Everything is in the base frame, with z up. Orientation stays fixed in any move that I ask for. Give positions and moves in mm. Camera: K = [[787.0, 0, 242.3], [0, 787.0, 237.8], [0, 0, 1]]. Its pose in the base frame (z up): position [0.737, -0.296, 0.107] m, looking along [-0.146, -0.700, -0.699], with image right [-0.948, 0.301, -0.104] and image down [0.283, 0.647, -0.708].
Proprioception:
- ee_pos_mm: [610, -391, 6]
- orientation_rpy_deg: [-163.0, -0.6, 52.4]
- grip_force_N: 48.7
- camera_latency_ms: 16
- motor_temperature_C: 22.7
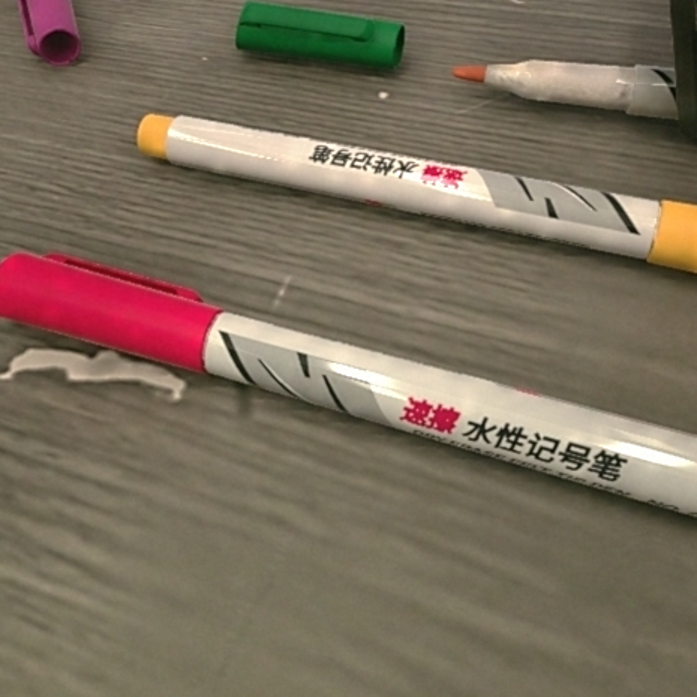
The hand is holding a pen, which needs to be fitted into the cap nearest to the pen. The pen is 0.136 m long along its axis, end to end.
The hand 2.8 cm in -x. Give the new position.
[582, -391, 6]
